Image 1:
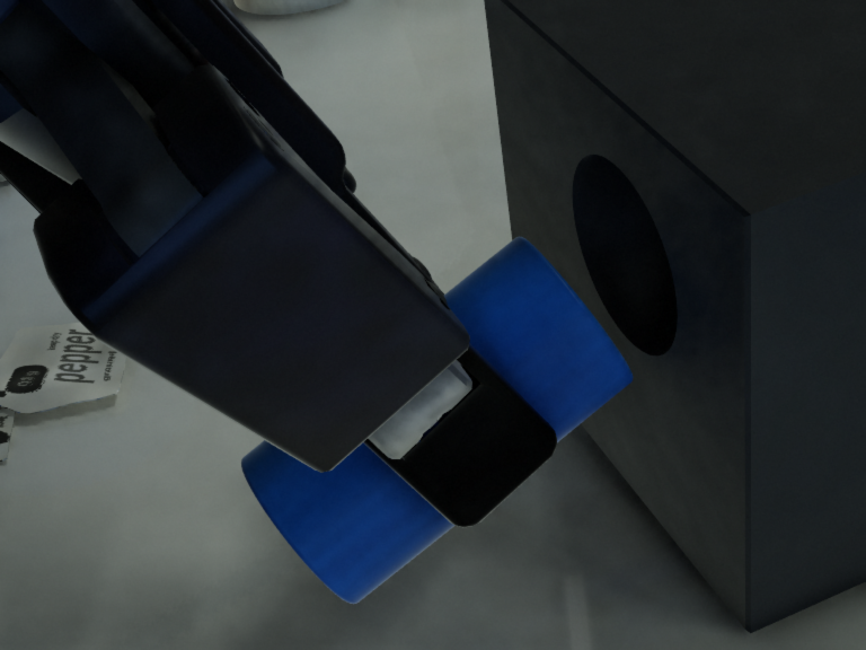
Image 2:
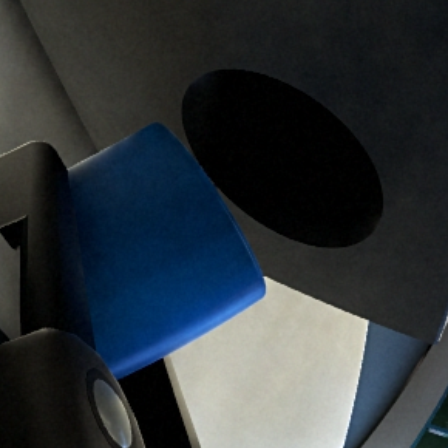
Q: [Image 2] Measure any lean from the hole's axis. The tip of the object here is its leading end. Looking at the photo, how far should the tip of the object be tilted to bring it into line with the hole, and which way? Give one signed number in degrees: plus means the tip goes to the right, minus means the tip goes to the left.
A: -17°
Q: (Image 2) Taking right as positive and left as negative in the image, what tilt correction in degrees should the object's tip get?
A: -17°
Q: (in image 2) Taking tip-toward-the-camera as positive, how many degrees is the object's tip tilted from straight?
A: 15 degrees
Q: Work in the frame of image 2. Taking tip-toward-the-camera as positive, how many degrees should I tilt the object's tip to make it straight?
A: -15 degrees
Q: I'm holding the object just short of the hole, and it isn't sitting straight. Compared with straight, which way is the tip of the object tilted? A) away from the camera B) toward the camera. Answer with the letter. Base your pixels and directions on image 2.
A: B
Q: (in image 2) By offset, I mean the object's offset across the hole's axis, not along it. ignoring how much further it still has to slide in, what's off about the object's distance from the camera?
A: it's too far
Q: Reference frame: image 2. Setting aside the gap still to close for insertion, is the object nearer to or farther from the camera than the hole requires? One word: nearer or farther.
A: farther
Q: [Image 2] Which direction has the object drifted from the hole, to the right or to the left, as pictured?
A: It has drifted to the left.
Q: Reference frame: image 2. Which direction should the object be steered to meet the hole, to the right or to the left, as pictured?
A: It should be steered to the right.
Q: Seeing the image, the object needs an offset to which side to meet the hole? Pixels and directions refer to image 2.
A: The right
